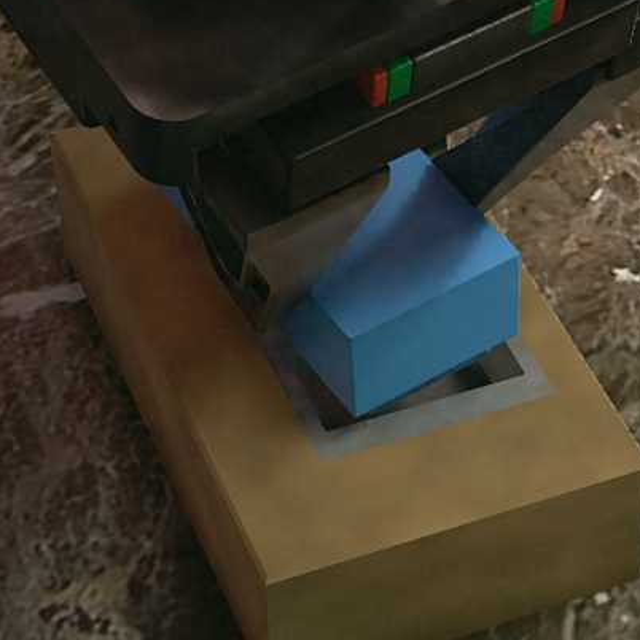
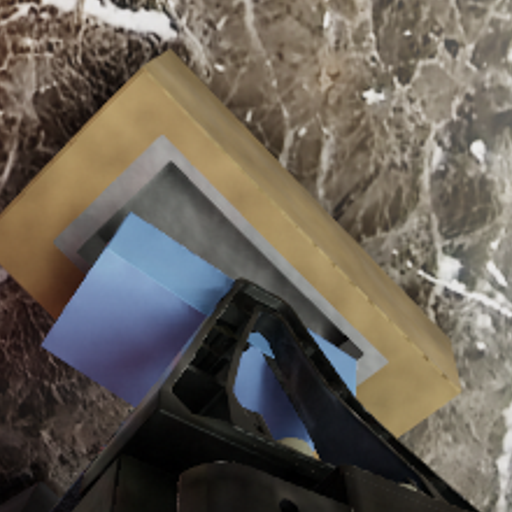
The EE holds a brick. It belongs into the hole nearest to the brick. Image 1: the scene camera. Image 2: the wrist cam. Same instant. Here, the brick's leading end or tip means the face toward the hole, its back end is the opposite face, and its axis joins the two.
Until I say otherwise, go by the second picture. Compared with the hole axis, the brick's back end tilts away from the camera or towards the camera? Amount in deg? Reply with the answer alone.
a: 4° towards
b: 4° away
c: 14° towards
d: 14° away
b
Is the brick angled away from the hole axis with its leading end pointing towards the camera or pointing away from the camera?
Towards
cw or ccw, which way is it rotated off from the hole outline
ccw
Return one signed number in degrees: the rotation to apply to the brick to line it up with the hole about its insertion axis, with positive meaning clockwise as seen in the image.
11
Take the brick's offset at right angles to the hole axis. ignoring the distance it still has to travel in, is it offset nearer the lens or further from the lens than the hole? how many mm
further from the lens, 4.4 mm
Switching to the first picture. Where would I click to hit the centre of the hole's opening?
(351, 270)
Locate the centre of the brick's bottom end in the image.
(333, 275)
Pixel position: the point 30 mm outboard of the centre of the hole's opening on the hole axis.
(349, 132)
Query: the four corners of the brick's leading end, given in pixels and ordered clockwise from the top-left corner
(175, 204), (308, 143), (499, 351), (360, 422)
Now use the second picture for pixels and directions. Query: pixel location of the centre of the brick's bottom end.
(213, 323)
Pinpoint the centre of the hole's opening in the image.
(219, 304)
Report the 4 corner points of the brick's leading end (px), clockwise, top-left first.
(139, 215), (343, 350), (280, 417), (86, 293)
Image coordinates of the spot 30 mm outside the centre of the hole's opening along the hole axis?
(197, 367)
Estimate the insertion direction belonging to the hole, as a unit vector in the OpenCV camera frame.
[0.07, -0.26, 0.96]
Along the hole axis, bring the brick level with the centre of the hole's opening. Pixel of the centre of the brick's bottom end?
(214, 319)
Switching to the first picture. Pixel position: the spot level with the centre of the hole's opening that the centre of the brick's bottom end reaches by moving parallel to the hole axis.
(333, 283)
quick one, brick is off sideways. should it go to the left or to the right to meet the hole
to the right
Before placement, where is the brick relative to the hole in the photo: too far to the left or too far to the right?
It's too far to the left.
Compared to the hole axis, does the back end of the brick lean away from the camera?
No
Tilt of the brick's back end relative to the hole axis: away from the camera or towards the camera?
Towards
